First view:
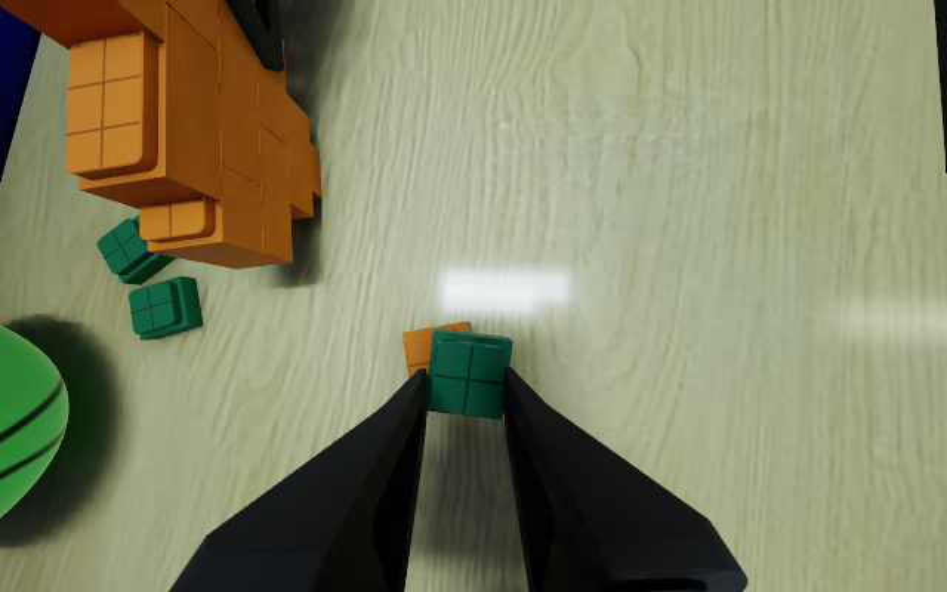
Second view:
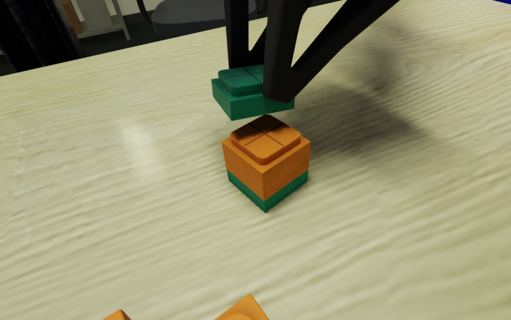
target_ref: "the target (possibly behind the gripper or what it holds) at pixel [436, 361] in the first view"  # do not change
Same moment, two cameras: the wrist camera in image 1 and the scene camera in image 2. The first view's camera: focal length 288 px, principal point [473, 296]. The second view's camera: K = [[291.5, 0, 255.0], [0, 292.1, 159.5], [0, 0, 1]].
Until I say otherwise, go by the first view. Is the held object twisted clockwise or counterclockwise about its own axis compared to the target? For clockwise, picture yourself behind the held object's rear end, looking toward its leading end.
clockwise
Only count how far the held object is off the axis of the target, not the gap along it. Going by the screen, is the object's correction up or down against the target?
The correction is up on the screen.
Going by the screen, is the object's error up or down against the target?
The error is down on the screen.
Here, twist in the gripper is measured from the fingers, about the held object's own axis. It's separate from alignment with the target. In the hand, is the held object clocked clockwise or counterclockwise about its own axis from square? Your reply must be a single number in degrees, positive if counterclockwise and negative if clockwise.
-8
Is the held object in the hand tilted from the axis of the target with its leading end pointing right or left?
left
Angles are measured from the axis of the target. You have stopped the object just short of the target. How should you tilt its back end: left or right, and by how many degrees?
Left, 6°
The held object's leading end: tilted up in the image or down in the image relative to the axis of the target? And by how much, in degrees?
6° up
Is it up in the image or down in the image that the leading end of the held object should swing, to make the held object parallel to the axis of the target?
down
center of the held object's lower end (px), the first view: [467, 369]
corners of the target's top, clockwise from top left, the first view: [404, 337], [460, 327], [470, 386], [412, 395]
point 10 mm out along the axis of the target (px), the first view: [431, 364]
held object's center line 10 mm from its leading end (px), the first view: [468, 376]
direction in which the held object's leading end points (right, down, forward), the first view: [-0.03, -0.01, 1.00]
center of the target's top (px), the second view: [265, 133]
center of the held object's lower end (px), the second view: [251, 102]
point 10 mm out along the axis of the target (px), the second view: [264, 116]
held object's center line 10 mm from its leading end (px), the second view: [251, 83]
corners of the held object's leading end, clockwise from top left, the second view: [212, 96], [267, 87], [294, 108], [231, 121]
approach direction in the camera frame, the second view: [0.06, 0.73, 0.68]
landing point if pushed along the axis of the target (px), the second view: [252, 117]
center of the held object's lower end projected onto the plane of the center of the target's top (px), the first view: [469, 366]
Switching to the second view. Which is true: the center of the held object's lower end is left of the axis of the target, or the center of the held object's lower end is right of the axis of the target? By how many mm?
5.6 mm left
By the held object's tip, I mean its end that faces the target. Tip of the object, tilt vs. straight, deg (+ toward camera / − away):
8°
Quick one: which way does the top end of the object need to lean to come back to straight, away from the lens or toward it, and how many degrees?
Toward the lens, 8°
